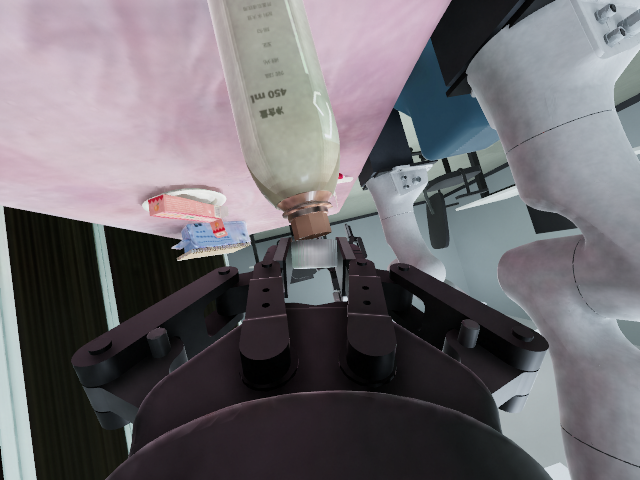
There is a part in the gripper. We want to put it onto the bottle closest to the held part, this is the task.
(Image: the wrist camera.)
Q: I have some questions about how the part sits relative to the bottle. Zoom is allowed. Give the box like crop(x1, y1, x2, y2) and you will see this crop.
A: crop(260, 200, 360, 300)
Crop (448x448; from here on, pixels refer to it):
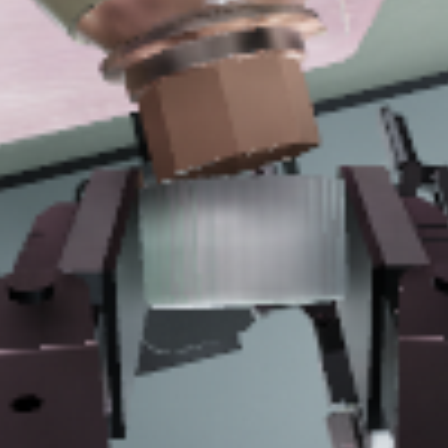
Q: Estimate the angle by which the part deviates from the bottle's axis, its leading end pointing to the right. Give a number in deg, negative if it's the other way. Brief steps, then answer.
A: Leading end at [242, 186]
10 mm back along its center line: [245, 257]
If it were straight, that would be at [259, 255]
The difference has a component of 14.4 px to the left
At about 7.2 px/mm, that's 14.4 / 7.2 = 2.0 mm
Its tail end leans asin(2.0 / 10) = 12° that way, so its leading end points to the right
Final answer: 12
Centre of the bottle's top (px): [240, 164]
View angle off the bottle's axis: 84°
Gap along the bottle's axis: 3.0 mm
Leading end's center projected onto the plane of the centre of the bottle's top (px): [237, 165]
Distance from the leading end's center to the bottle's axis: 0.5 mm
